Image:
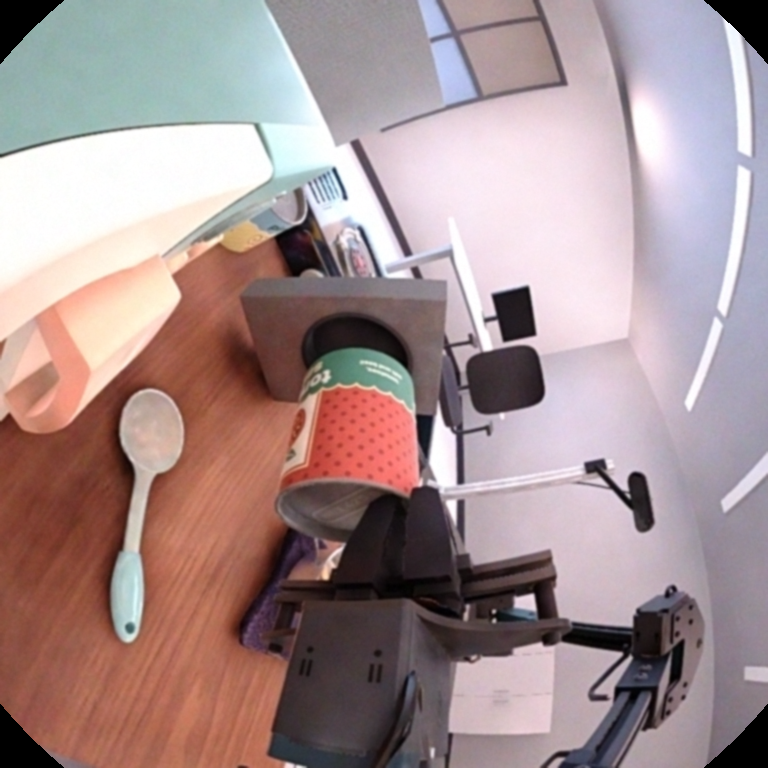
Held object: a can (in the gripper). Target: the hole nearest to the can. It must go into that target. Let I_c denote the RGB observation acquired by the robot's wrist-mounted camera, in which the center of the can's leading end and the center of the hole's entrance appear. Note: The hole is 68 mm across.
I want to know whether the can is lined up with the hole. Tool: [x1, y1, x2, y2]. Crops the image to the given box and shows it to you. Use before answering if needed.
[220, 240, 530, 550]
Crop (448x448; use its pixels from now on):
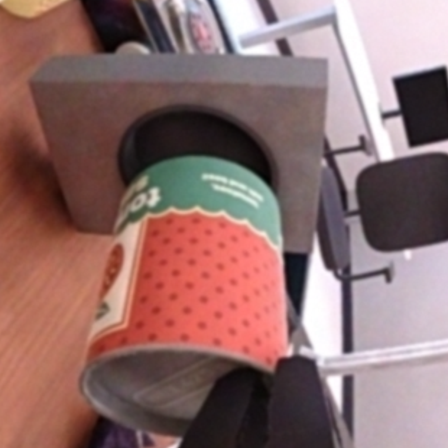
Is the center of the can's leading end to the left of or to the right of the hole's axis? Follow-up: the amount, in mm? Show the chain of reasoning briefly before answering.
Leading end at (199, 218), hole at (196, 175)
Gap along the axis ≈ 26.1 mm
Pushed straight in, it lands at (211, 178)
Its miss has a component of 15.8 px right
Scale that way ≈ 2.23 px/mm
Offset = 15.8 / 2.23 = 7.1 mm
Answer: right, 7.1 mm
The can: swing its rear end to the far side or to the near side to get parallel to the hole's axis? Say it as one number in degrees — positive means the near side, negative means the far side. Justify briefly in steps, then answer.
Leading end at (199, 218)
50 mm back along its center line: (190, 320)
If it were straight, that would be at (171, 319)
The difference has a component of 3.4 px to the near side
At about 1.53 px/mm, that's 3.4 / 1.53 = 2.2 mm
Its rear end leans asin(2.2 / 50) = 3° that way, so its leading end points to the far side
Answer: -3
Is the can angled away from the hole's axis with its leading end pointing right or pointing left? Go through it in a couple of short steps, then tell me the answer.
Leading end at (199, 218)
50 mm back along its center line: (190, 320)
If it were straight, that would be at (171, 319)
The difference has a component of 18.6 px right
At about 2.91 px/mm, that's 18.6 / 2.91 = 6.4 mm
Its rear end leans asin(6.4 / 50) = 7° that way, so its leading end points left
Answer: left
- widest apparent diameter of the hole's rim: 151 px
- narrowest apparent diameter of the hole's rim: 113 px
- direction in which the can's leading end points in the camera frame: [0.01, -0.68, 0.73]
